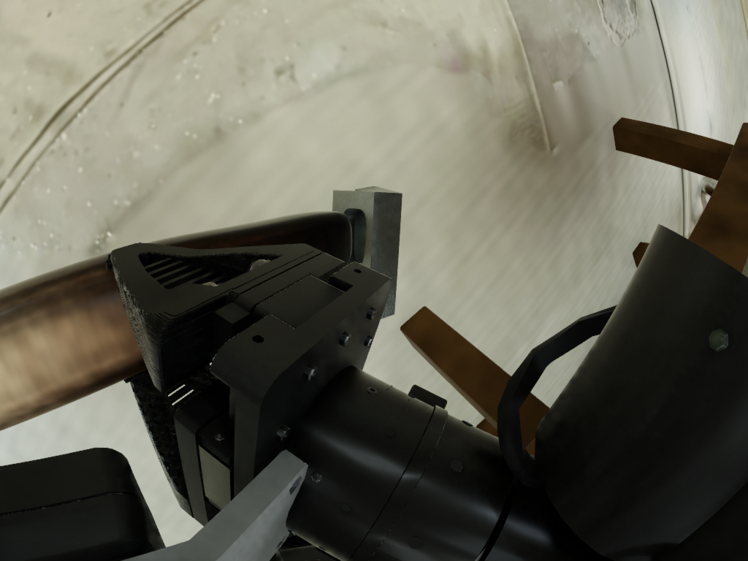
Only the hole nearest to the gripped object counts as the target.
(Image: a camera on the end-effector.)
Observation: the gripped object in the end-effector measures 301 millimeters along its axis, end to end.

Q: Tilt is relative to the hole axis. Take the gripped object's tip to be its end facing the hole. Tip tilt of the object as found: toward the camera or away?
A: As found, the tip is tilted 7° away from the camera.
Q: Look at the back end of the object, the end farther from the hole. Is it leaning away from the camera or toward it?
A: Toward it
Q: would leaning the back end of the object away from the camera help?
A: yes
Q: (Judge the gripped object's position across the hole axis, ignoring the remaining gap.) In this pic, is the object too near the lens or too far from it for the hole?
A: Too near
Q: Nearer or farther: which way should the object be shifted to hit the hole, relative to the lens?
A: Farther
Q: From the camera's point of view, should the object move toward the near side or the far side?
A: Toward the far side.
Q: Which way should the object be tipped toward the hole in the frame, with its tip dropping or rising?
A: dropping
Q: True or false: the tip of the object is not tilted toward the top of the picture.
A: False
